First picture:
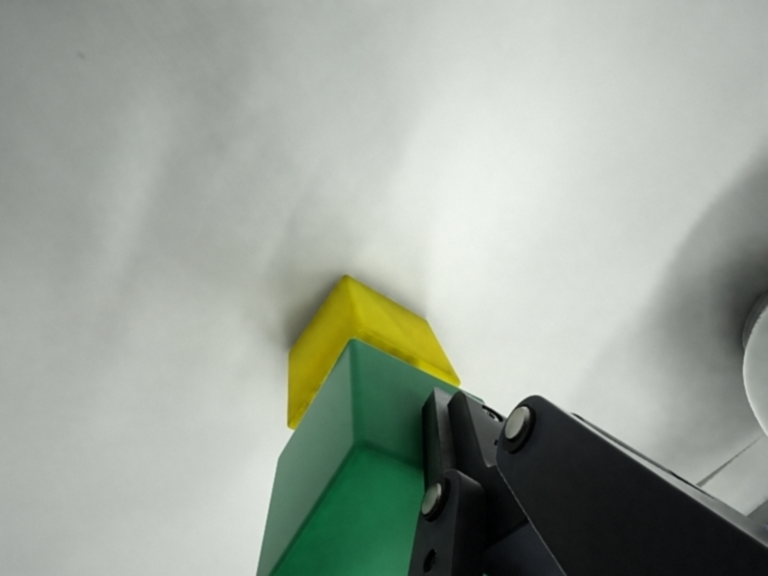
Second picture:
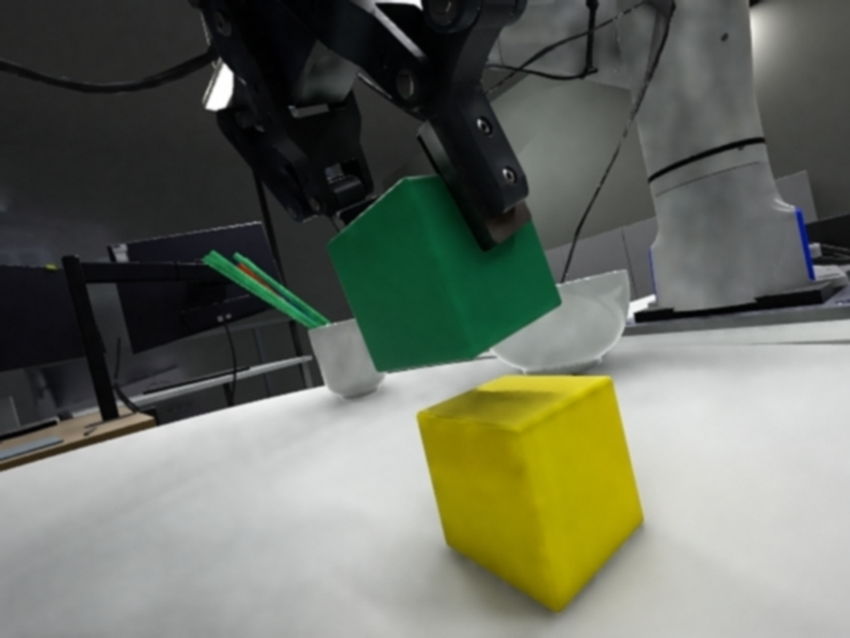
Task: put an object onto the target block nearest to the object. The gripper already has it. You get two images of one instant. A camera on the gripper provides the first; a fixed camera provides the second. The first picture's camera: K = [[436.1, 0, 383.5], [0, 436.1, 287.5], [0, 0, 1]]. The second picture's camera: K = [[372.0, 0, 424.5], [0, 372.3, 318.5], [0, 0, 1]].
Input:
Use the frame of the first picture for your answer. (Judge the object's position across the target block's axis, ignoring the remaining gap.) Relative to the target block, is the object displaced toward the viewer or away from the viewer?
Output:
Toward the viewer

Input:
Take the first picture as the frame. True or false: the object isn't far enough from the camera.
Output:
True

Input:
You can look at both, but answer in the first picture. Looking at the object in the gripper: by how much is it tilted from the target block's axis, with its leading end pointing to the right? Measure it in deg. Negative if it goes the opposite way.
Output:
4

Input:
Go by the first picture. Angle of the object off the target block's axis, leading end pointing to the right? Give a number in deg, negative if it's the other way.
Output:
4

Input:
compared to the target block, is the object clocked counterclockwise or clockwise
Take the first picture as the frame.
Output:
counterclockwise

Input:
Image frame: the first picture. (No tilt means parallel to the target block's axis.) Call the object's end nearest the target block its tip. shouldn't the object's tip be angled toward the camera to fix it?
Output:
yes

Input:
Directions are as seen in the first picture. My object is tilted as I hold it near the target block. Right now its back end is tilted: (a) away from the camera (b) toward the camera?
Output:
b
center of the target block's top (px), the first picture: [376, 406]
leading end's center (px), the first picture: [380, 428]
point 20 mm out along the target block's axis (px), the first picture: [386, 445]
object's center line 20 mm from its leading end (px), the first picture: [387, 472]
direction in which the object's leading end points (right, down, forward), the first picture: [-0.10, -0.32, 0.94]
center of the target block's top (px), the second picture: [508, 394]
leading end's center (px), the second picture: [467, 340]
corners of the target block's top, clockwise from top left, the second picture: [413, 412], [504, 374], [613, 374], [515, 429]
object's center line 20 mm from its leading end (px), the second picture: [447, 287]
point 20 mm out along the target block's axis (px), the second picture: [495, 338]
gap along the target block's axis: 21.3 mm
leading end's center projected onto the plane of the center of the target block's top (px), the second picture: [481, 400]
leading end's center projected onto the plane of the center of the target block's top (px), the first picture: [370, 387]
